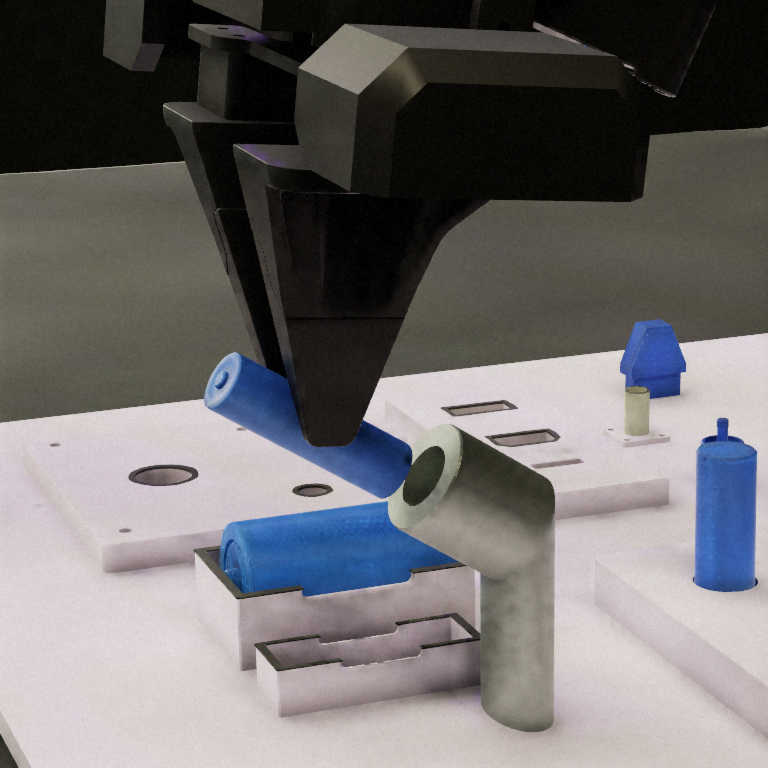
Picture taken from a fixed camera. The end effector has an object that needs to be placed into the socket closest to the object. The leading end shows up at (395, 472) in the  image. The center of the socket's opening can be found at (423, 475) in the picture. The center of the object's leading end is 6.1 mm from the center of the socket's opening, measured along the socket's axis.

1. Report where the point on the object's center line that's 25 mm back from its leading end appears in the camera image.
(310, 427)

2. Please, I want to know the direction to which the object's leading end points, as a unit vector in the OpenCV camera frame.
[0.78, 0.43, 0.45]

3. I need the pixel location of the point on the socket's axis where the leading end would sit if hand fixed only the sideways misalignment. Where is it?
(403, 464)

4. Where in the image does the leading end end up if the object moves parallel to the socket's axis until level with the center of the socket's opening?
(415, 483)

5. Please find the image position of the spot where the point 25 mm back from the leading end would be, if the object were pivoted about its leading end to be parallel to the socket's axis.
(310, 425)

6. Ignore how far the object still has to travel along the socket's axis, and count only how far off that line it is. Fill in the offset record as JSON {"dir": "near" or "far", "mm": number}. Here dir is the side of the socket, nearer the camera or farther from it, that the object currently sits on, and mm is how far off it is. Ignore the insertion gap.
{"dir": "far", "mm": 1.9}

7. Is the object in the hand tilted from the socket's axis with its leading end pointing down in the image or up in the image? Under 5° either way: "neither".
neither

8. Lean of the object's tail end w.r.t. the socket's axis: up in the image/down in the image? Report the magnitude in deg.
1° down
